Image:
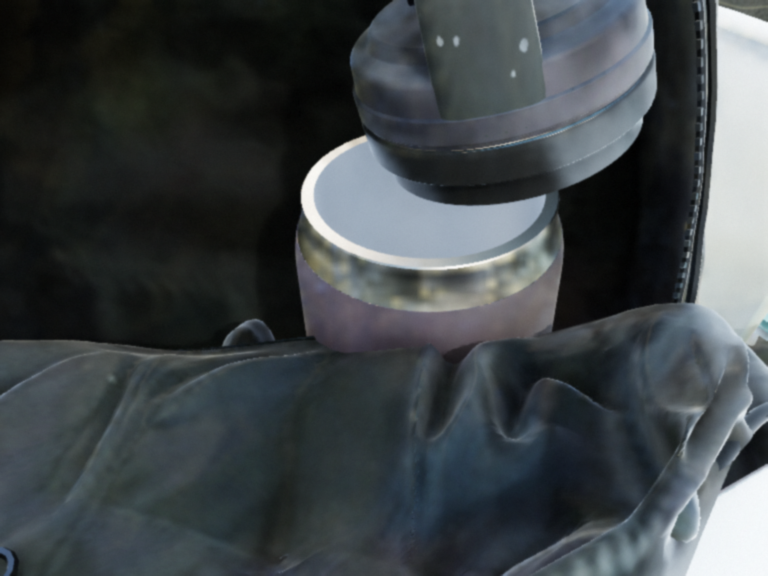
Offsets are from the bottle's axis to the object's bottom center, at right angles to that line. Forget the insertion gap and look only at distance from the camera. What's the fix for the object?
Move it away from the camera.
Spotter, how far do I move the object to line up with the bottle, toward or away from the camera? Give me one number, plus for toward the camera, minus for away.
-3.5 mm
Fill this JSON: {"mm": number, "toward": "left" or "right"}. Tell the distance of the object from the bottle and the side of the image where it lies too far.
{"mm": 23.0, "toward": "right"}
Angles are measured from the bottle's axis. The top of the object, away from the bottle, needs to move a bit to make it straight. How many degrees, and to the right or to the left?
14° to the right
